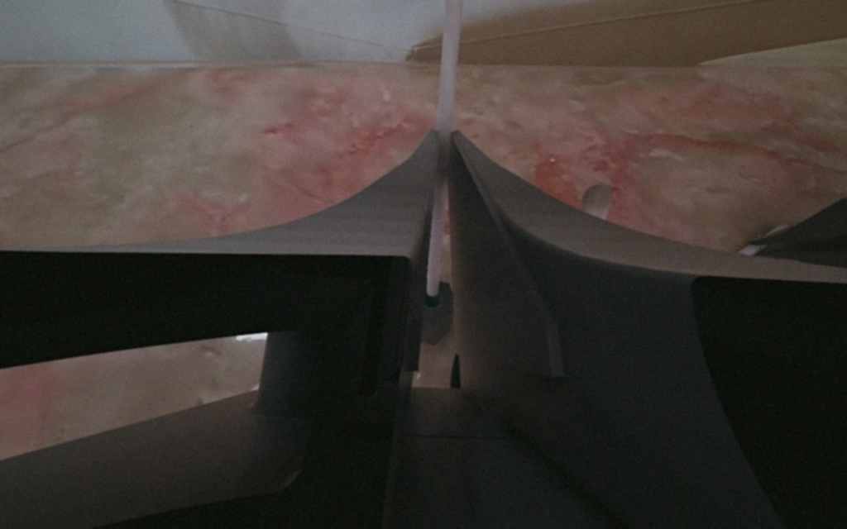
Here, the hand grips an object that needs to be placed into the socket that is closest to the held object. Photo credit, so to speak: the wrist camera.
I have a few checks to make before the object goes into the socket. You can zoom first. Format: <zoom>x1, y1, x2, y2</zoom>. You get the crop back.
<zoom>390, 250, 490, 350</zoom>
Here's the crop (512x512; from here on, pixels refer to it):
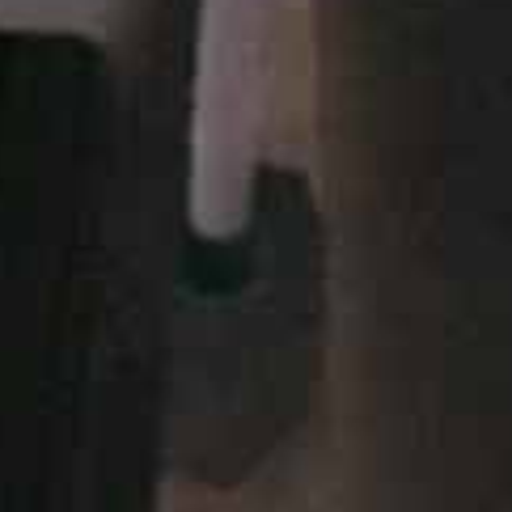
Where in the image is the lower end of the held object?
(218, 226)
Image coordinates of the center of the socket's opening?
(217, 253)
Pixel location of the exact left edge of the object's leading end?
(194, 223)
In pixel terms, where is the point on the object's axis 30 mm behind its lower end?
(231, 46)
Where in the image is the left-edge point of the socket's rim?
(170, 247)
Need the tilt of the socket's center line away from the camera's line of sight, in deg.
24°
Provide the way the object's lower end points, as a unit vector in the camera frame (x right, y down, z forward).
[-0.02, 0.64, 0.77]
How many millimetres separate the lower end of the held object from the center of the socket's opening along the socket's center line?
3.1 mm
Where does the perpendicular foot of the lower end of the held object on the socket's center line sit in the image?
(219, 241)
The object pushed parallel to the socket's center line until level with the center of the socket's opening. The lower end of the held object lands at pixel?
(217, 238)
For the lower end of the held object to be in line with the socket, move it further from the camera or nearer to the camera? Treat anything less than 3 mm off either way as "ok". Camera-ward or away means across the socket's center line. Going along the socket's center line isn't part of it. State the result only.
ok
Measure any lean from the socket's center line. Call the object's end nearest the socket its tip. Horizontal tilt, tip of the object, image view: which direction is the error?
Right
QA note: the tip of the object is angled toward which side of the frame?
Right
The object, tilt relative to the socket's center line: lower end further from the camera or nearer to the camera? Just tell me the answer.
nearer
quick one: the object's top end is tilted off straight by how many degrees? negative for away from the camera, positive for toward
-10°
